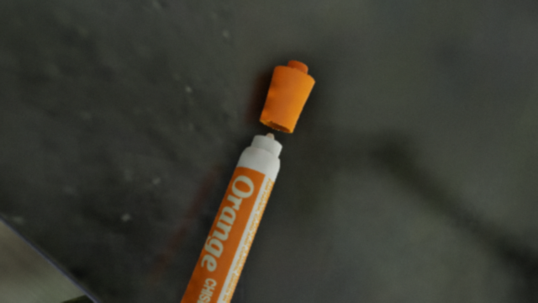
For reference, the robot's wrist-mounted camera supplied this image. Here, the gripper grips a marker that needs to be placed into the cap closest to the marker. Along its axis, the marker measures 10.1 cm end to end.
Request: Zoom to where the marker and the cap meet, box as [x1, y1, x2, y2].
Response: [170, 110, 300, 240]
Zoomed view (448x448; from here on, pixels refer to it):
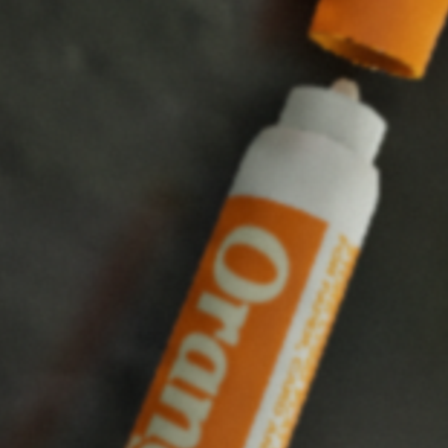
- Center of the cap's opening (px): (364, 55)
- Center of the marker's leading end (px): (349, 81)
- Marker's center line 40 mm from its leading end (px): (230, 387)
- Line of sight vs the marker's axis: 69.4 degrees
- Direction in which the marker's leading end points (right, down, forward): [0.34, -0.89, 0.31]
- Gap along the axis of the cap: 3.8 mm
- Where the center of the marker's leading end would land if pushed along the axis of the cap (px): (359, 52)
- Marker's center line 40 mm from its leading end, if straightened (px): (234, 392)
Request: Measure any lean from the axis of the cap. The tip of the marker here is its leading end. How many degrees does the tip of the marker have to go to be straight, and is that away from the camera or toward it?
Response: 12.1°, toward the camera
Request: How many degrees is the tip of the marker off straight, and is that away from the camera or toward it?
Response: 12.1°, away from the camera
